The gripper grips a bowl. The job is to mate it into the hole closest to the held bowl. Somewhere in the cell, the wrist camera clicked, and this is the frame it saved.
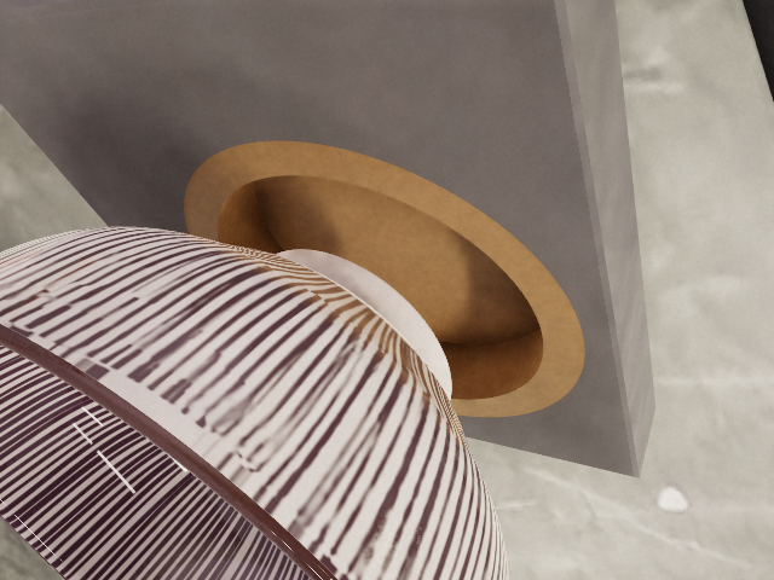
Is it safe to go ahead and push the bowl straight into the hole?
No. Swing the bowl's tail end 11 degrees to the right and 9 degrees away from the viewer, pivoting on its leading end. Then slide it straight in.
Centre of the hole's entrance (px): (372, 304)
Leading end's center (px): (349, 343)
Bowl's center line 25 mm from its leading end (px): (278, 428)
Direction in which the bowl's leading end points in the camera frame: [0.50, -0.60, 0.62]
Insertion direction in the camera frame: [0.39, -0.77, 0.50]
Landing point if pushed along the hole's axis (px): (369, 305)
